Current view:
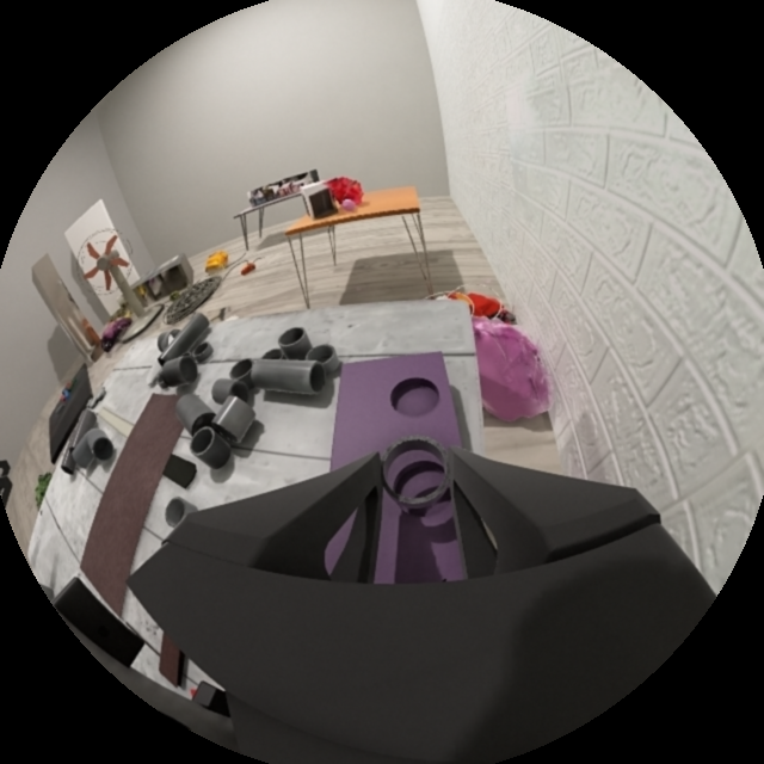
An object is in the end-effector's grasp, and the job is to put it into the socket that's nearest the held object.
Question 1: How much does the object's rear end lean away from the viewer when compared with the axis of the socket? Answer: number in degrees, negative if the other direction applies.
-5
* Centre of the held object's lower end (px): [416, 476]
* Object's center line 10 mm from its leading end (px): [414, 468]
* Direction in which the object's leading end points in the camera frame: [0.16, 0.59, 0.79]
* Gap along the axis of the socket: 15 mm
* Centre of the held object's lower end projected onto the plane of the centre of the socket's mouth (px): [418, 487]
